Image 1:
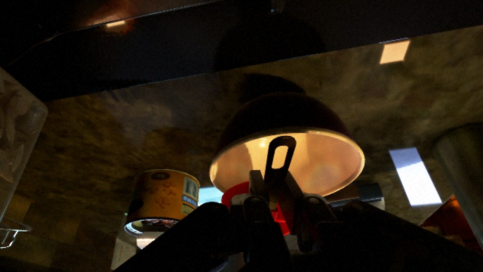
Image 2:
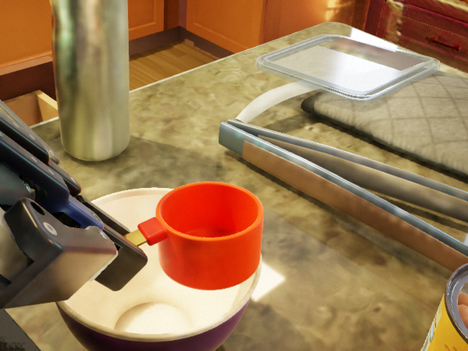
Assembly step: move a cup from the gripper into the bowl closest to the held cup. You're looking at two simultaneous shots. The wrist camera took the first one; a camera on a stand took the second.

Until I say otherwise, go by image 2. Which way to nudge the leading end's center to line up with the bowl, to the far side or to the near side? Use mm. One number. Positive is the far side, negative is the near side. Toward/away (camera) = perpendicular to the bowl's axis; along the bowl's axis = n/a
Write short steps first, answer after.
Image 2: leading end at [209, 260], bowl at [155, 251]
Image 1: leading end at [253, 192], bowl at [285, 176]
Let g be the gap along the axis, d the offset away from image 2's camera, and s the offset to the right in image 2
s ≈ 28.5 mm
In image 2 it looks -4.7 mm out along the axis: 0.73 g + 0.68 d - 0.04 s = -4.7
In image 1 it looks -26.7 mm across the axis (right is positive): 0.73 d - 0.68 s = -26.7
Solving: g = 4.5 mm, d = -10.0 mm
Final answer: 10.0
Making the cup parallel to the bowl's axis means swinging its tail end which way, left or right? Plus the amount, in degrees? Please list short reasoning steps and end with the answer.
Leading end at [209, 260]
30 mm back along its center line: [209, 211]
If it were straight, that would be at [213, 215]
The difference has a component of 3.4 px left
At about 2.05 px/mm, that's 3.4 / 2.05 = 1.7 mm
Its tail end leans asin(1.7 / 30) = 3° that way, so its leading end points right
Final answer: right, 3 degrees
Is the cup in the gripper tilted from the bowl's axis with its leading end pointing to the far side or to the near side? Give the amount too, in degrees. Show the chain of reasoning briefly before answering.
If it were straight, the cup would be seen about 47° from end-on
It's seen about 52° from end-on
Its tail end leans 52 - 47 = 5° to the far side, so its leading end points to the near side
Final answer: near side, 5 degrees
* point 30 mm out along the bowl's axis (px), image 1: [290, 215]
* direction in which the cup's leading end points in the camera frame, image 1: [-0.14, -0.81, 0.57]
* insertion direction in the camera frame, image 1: [-0.02, -0.81, 0.58]
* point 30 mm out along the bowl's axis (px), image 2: [155, 207]
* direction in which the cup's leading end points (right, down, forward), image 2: [-0.02, 0.87, 0.50]
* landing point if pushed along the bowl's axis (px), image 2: [209, 266]
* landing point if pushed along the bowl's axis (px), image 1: [252, 187]
